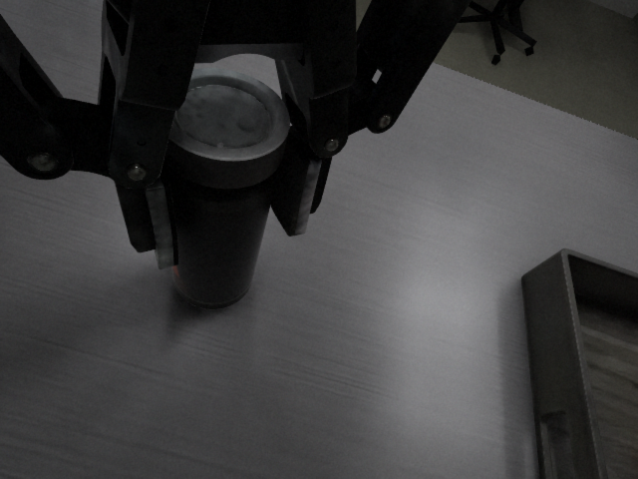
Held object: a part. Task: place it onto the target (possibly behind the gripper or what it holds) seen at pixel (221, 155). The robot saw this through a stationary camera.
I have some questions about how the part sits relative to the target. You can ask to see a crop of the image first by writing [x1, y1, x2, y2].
[140, 60, 370, 290]
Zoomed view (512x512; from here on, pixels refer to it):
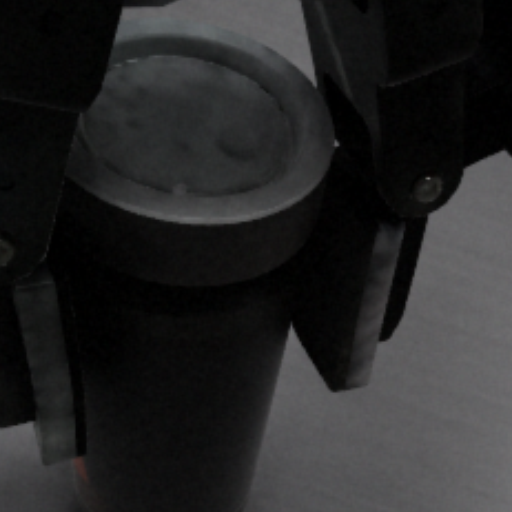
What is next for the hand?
It's lined up and straight, so push it straight on.
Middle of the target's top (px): (181, 212)
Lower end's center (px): (184, 180)
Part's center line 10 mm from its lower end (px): (188, 127)
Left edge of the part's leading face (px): (38, 162)
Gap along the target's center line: 6 mm
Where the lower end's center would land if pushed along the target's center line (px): (182, 211)
